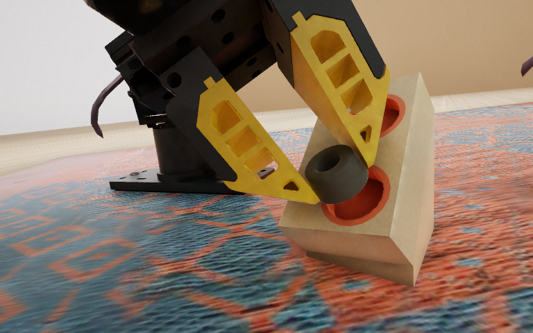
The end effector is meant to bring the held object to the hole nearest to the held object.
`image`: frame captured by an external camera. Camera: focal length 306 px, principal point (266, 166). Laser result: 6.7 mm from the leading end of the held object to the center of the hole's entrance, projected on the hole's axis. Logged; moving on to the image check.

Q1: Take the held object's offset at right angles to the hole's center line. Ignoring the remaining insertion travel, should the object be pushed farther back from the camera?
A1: No.
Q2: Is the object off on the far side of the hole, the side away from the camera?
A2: Yes
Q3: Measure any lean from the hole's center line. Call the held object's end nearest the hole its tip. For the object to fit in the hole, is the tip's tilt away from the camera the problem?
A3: No
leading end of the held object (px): (341, 184)
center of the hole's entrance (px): (353, 193)
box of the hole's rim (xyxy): [326, 168, 383, 220]
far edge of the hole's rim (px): (339, 176)
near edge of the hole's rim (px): (369, 213)
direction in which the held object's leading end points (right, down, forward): [0.54, 0.72, 0.43]
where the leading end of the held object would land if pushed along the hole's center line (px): (347, 191)
